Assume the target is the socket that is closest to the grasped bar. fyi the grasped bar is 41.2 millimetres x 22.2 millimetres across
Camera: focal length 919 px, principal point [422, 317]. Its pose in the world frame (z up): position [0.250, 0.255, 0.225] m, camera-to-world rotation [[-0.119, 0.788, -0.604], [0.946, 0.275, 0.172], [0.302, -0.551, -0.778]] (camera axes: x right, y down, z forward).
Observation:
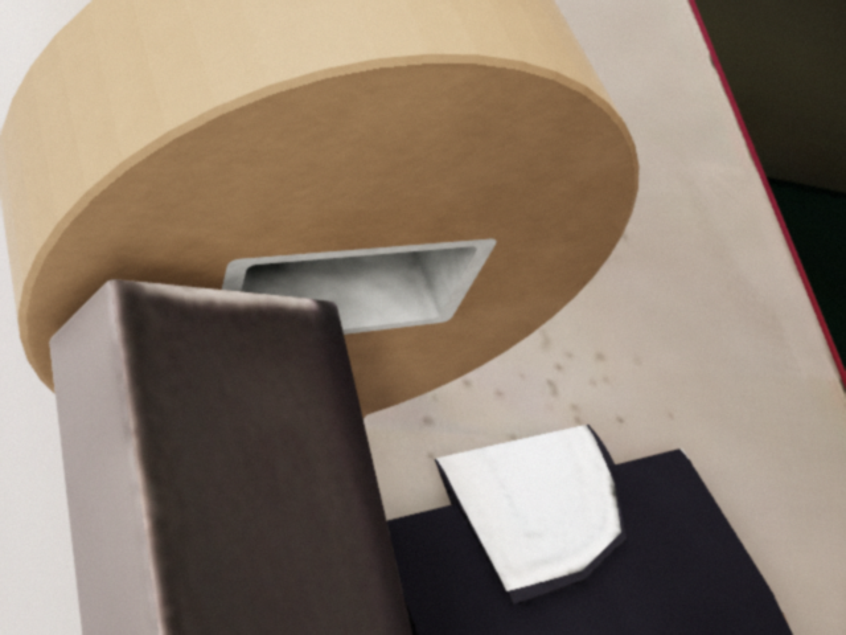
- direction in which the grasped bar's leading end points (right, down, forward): [-0.24, -0.91, 0.34]

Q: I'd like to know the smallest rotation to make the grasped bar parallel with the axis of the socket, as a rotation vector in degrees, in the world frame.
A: [4, -9, 2]
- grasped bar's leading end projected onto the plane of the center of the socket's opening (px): [195, 302]

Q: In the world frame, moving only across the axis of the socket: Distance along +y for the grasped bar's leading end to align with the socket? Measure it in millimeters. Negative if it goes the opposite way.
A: 25.4

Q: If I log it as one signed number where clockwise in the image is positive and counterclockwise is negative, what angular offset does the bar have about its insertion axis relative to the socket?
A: 21°

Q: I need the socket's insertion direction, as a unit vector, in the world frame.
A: [-0.89, -0.45, 0.00]

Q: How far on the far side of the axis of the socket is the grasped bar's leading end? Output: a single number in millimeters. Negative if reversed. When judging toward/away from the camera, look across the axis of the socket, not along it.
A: -11.9

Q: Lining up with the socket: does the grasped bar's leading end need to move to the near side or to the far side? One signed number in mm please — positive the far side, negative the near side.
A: 11.9

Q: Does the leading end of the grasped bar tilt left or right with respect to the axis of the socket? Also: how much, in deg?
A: right, 5°

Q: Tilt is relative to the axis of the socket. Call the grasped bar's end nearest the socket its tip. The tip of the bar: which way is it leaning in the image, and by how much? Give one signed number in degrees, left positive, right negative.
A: -5°
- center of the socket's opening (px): [353, 294]
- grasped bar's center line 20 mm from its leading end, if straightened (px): [226, 425]

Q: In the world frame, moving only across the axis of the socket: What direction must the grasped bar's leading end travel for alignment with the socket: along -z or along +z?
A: -z

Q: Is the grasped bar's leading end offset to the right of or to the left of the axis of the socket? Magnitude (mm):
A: left, 26.0 mm

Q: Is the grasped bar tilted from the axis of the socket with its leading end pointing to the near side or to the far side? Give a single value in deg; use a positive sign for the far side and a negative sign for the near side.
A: -9
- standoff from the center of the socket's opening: 2.9 mm
